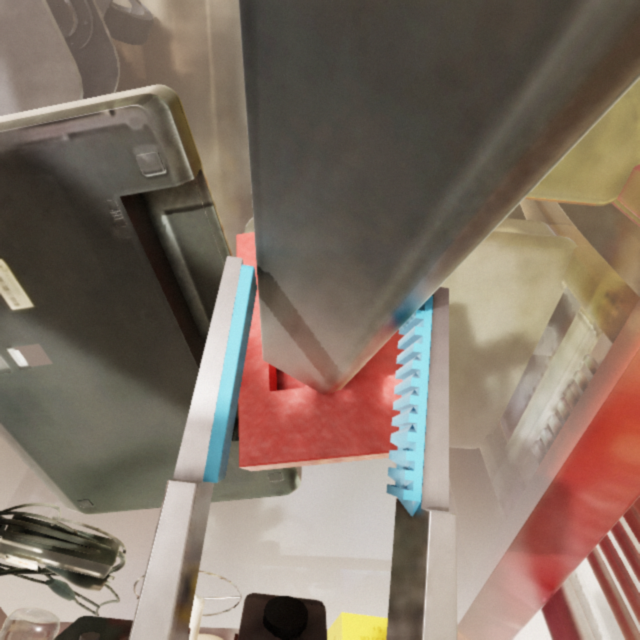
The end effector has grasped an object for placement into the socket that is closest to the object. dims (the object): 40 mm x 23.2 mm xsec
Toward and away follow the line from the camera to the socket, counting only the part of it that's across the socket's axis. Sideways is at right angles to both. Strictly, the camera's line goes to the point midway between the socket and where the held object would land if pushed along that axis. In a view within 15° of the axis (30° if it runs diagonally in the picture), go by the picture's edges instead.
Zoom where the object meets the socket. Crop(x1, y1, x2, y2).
crop(80, 210, 400, 530)
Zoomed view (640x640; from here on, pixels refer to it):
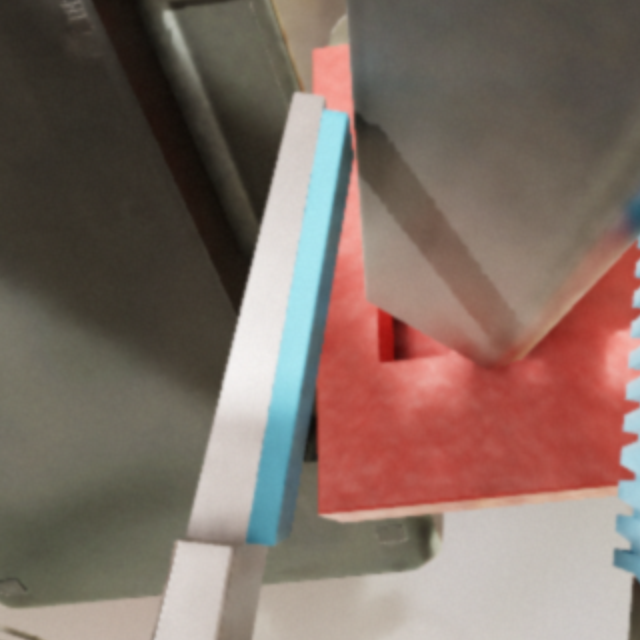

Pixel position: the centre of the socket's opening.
[456, 307]

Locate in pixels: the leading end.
[461, 301]

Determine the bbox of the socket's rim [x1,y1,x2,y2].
[377, 256, 538, 362]

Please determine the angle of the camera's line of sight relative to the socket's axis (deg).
19.4°

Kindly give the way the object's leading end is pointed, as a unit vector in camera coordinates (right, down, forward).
[-0.10, 0.29, 0.95]

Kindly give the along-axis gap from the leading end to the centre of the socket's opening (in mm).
9.2 mm

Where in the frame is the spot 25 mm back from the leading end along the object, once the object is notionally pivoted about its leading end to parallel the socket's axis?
[442, 267]

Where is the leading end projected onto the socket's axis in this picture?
[450, 296]

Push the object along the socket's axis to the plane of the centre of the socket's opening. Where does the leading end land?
[466, 311]

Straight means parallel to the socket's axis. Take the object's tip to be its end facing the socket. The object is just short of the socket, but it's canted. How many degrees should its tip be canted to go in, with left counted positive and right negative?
-9.7°

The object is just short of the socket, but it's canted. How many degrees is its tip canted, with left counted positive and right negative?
+9.7°

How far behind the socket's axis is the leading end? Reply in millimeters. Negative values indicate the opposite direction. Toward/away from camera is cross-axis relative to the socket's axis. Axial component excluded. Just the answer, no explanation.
-2.3

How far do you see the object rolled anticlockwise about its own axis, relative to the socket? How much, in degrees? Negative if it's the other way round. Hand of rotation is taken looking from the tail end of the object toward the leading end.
-33.7

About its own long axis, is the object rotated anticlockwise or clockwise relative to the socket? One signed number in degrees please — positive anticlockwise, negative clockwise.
-33.7

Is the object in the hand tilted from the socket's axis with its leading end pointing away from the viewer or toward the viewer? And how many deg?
Away, 11.4°

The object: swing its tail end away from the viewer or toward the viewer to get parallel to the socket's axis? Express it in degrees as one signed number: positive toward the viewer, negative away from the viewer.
-11.4
